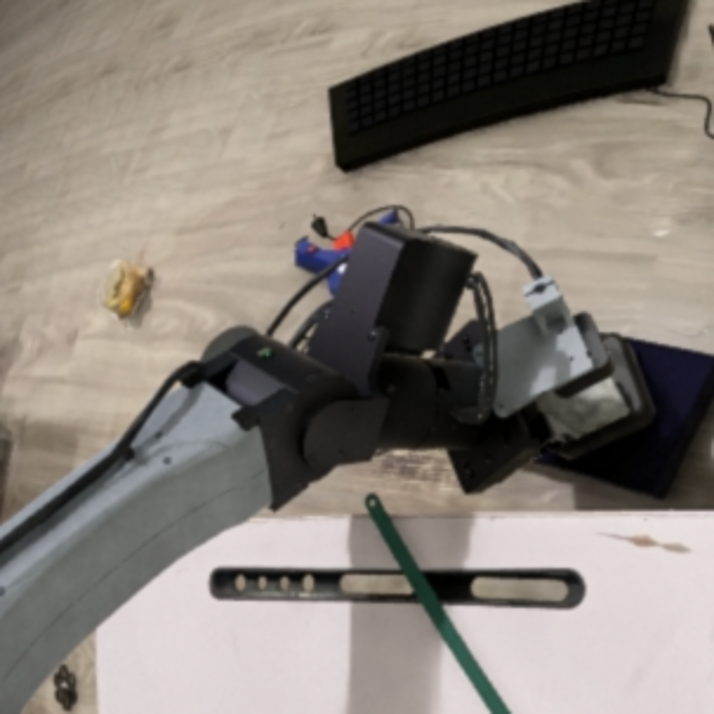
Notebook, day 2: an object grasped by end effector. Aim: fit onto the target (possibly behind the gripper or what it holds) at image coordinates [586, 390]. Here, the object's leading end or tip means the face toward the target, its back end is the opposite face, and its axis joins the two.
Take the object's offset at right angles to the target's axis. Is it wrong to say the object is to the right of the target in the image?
Yes

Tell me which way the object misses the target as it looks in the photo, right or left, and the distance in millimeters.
Left, 11 millimeters

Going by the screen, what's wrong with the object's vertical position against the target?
It's low

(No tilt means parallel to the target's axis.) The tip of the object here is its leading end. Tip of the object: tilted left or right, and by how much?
Left by 18°

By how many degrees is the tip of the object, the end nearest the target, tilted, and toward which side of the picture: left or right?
18° to the left

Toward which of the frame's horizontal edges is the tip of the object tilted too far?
Toward the bottom edge

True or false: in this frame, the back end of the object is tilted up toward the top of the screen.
True

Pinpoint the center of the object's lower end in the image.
[557, 413]

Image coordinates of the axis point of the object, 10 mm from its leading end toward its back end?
[556, 409]

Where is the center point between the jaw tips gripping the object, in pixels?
[557, 412]

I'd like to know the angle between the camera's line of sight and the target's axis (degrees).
25°

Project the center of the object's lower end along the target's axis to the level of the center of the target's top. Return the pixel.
[572, 423]

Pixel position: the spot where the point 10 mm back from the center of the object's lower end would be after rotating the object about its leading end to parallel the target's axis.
[552, 410]
